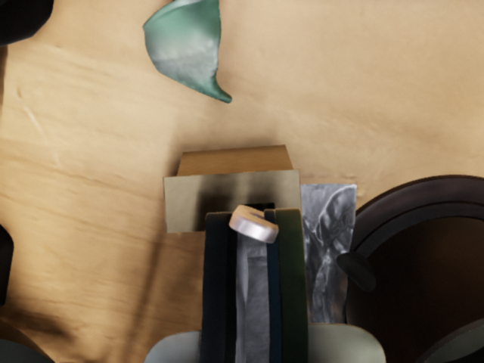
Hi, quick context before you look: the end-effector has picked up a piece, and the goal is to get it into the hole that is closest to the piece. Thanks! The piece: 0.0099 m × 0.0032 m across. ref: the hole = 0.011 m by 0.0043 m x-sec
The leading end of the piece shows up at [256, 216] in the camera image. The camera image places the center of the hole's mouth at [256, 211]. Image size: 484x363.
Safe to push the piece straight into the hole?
Not yet. Twist the piece 25° counterclockwise, as seen from its back end. Then slide it straight in.
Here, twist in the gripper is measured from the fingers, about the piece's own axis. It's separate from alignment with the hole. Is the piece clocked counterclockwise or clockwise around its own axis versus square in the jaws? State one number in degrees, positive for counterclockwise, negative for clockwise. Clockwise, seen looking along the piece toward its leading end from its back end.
-25
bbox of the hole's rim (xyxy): [236, 202, 276, 220]
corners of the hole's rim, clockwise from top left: [236, 204], [275, 202], [276, 217], [237, 220]
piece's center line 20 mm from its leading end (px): [253, 227]
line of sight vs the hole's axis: 5°
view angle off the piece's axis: 6°
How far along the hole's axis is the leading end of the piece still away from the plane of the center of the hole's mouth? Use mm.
Unclear from nearly end-on: roughly 16 to 31 mm. A side view would settle it.
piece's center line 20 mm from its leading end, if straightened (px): [255, 225]
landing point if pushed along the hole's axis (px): [256, 209]
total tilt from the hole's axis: 2°
